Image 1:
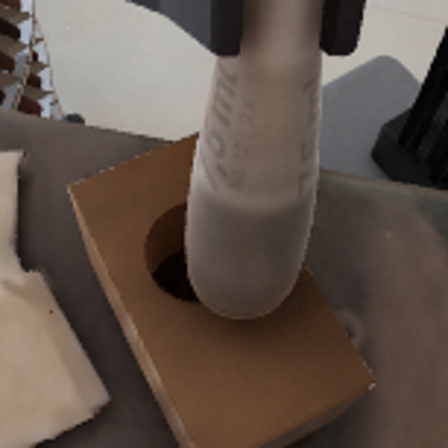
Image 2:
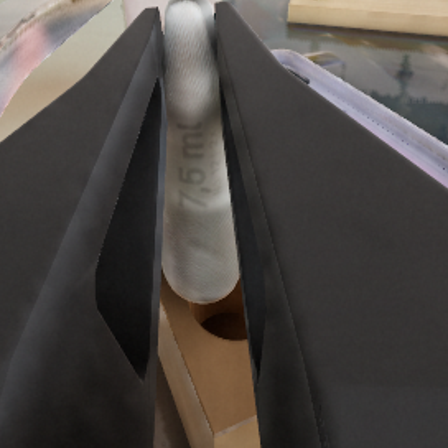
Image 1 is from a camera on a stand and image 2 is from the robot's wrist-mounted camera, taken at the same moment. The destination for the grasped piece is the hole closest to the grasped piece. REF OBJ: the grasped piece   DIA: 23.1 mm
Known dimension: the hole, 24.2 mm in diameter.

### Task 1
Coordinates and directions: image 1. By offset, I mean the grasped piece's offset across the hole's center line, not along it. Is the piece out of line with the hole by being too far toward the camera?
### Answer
Yes
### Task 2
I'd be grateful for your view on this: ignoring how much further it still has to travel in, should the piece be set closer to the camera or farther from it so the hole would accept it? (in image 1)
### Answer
farther
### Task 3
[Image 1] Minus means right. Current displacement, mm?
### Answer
-9.1 mm
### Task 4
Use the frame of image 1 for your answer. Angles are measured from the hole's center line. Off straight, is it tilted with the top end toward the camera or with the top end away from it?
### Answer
Top away
